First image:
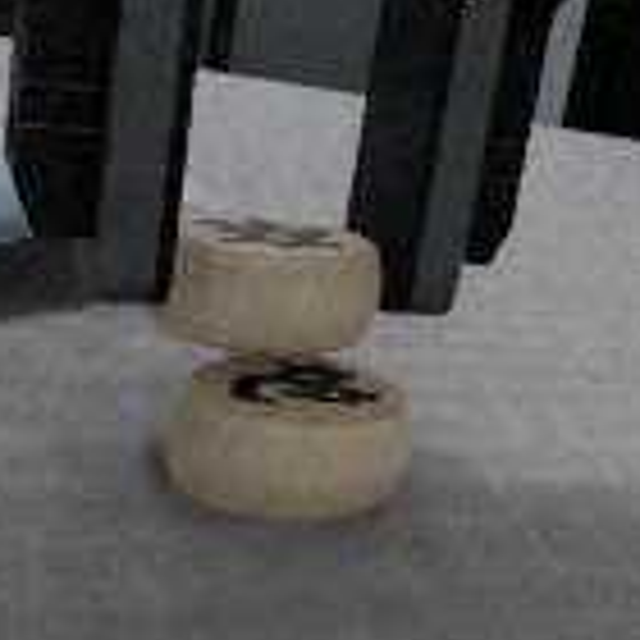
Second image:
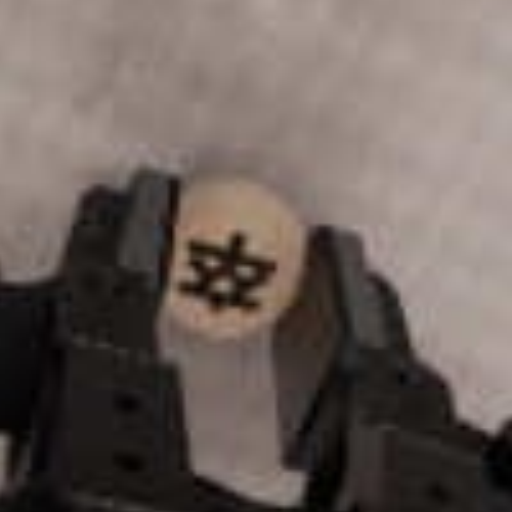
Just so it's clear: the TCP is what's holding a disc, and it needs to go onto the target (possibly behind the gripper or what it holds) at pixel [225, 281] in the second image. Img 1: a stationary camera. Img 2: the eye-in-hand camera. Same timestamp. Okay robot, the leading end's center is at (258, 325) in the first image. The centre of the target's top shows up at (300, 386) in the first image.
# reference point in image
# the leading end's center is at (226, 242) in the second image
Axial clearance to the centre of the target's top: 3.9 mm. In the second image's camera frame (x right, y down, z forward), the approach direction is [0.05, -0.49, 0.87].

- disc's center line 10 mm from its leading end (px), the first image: (270, 239)
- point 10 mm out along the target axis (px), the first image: (314, 298)
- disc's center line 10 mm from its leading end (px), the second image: (226, 270)
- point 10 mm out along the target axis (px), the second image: (225, 310)
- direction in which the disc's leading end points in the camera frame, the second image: [0.05, -0.48, 0.88]
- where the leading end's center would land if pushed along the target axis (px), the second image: (226, 231)
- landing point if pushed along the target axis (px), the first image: (253, 358)

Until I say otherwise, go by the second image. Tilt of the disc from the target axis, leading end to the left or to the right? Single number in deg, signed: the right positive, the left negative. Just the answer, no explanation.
0

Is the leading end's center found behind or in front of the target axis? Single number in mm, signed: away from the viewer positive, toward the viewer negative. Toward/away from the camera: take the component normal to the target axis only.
-9.2

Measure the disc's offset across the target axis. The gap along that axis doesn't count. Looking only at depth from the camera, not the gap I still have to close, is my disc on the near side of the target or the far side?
It's on the near side.
